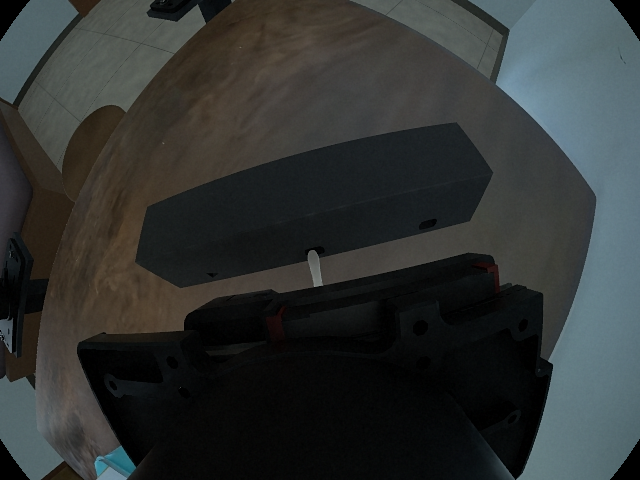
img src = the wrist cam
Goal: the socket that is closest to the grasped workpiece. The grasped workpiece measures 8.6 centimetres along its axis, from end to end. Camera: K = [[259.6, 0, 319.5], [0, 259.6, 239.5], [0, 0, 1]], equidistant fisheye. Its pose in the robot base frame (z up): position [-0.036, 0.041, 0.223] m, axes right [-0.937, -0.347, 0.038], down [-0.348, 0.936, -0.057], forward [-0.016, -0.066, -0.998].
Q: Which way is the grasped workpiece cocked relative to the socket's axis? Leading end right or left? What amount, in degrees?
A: left, 1°
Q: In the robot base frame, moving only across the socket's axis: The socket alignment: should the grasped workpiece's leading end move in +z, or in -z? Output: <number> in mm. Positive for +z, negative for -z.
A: -1
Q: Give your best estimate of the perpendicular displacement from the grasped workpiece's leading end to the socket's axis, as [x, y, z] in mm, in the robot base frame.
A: [-1.8, -0.2, -1.4]
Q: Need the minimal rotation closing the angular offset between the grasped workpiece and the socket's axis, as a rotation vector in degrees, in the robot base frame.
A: [4, 3, -1]
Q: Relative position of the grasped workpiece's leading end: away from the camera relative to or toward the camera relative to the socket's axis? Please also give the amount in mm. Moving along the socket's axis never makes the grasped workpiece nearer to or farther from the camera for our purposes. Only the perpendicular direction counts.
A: toward, 2 mm
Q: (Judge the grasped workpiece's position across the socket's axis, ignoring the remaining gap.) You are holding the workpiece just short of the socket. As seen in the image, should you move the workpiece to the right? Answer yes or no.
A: Yes
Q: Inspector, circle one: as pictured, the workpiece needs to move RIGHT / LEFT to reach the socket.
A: Right
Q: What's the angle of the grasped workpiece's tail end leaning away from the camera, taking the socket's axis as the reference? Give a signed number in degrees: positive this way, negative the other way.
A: 5
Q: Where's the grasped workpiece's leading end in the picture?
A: (311, 250)
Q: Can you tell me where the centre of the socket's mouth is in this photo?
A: (314, 251)
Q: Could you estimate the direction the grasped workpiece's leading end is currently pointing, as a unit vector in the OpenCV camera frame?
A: [-0.18, -0.89, 0.41]
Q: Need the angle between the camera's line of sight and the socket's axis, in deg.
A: 63°
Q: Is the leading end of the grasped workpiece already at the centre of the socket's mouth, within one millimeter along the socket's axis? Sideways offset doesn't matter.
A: yes
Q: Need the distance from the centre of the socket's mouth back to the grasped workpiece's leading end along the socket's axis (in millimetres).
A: 0 mm
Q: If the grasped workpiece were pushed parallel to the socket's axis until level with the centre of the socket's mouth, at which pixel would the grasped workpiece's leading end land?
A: (311, 250)
